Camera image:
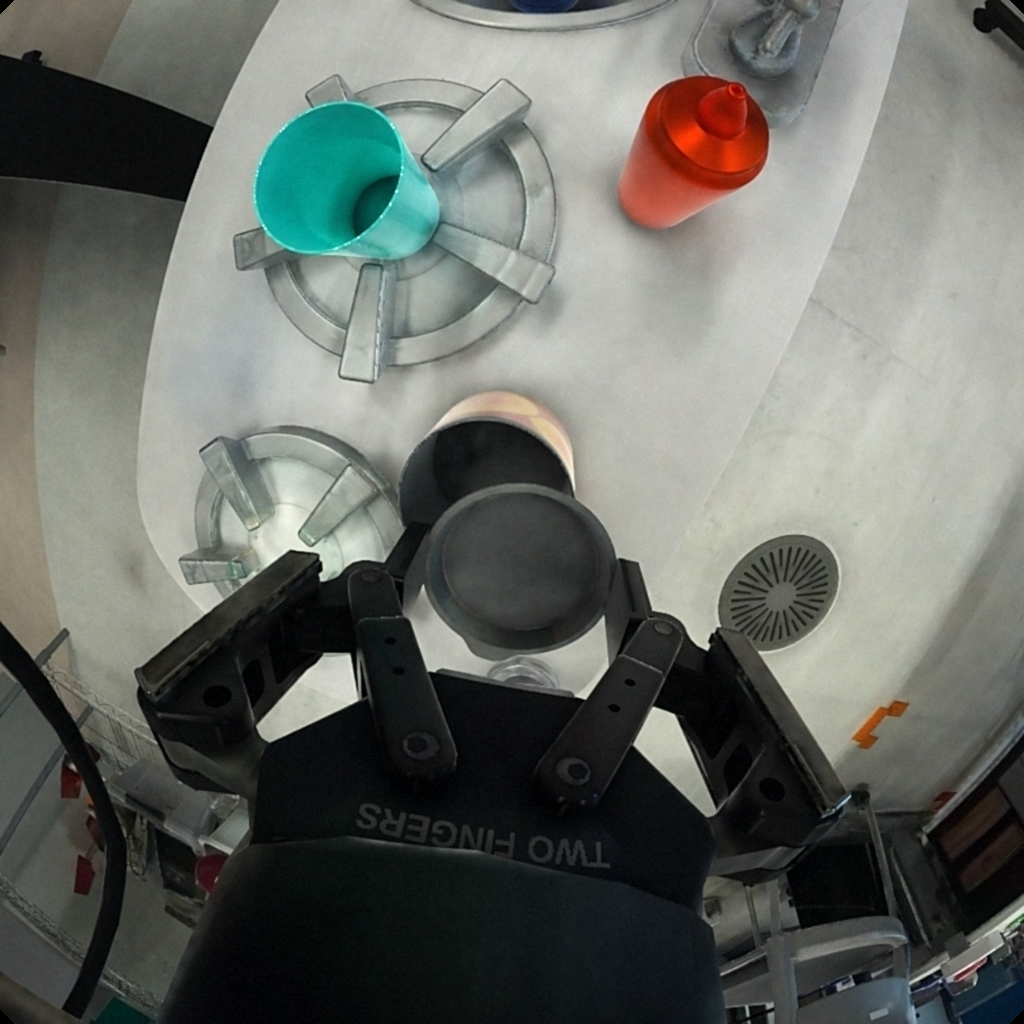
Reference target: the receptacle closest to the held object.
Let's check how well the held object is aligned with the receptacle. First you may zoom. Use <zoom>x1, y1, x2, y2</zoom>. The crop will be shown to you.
<zoom>270, 350, 730, 810</zoom>
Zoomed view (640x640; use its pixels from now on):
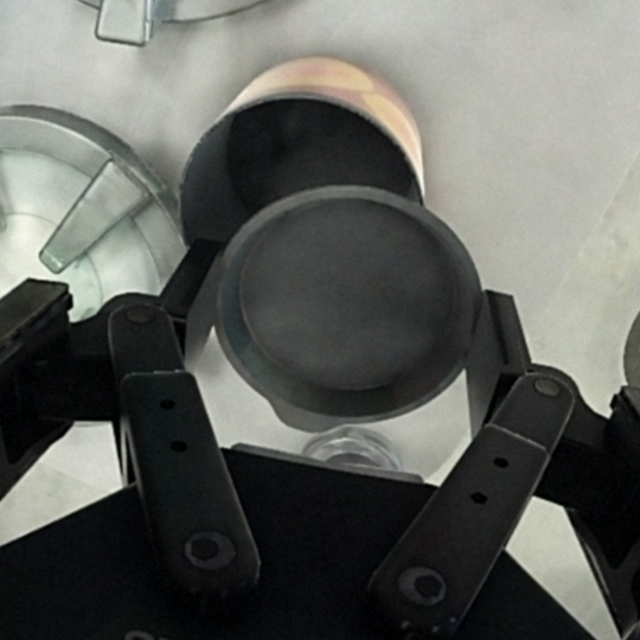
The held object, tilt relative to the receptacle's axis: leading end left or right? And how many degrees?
Left, 1°
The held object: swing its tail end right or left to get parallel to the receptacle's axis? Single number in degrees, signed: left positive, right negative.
1
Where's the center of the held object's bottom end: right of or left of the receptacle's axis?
Right
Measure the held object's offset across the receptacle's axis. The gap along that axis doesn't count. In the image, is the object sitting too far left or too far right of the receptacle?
Right
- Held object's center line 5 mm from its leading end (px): (346, 308)
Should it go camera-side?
Yes.
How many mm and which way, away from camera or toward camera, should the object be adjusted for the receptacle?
16.2 mm toward the camera.
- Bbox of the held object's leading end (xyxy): [236, 192, 460, 390]
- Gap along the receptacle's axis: 5.7 mm
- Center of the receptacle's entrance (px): (298, 218)
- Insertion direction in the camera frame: [0.08, -0.38, 0.92]
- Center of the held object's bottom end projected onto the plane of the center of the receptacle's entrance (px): (349, 288)
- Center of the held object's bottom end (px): (347, 299)
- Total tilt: 1°
